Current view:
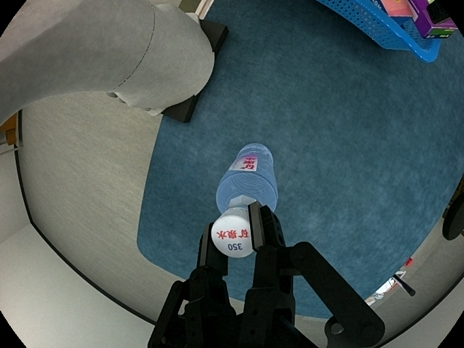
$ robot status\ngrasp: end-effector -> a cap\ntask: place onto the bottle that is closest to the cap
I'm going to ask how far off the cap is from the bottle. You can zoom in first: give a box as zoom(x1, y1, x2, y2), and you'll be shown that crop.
zoom(180, 160, 280, 260)
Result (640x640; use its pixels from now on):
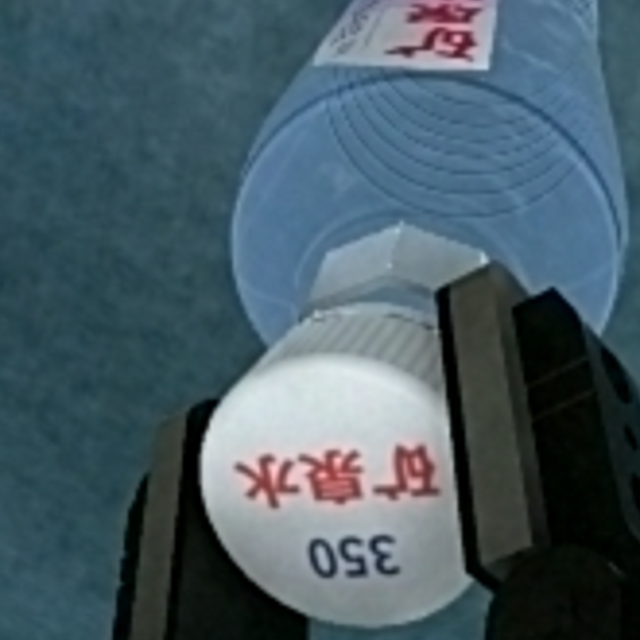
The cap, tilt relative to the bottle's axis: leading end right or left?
Right
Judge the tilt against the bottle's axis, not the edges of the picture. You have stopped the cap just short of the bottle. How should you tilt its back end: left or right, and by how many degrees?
Right, 10°
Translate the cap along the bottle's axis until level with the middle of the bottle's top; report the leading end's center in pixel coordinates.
(391, 408)
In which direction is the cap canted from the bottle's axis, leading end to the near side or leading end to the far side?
Far side
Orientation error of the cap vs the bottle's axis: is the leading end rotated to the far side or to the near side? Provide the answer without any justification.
Far side
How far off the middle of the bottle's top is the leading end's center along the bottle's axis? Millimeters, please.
6 mm
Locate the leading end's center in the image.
(384, 436)
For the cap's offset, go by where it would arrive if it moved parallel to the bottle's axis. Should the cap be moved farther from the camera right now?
No
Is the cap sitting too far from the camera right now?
Yes
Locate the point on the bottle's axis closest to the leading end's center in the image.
(388, 404)
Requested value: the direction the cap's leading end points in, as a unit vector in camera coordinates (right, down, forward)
[0.31, -0.15, 0.94]
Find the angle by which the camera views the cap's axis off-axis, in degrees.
29
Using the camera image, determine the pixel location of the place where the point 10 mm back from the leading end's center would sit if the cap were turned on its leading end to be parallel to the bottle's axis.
(371, 488)
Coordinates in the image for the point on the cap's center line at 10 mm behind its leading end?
(359, 473)
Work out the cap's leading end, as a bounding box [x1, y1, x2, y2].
[251, 302, 525, 558]
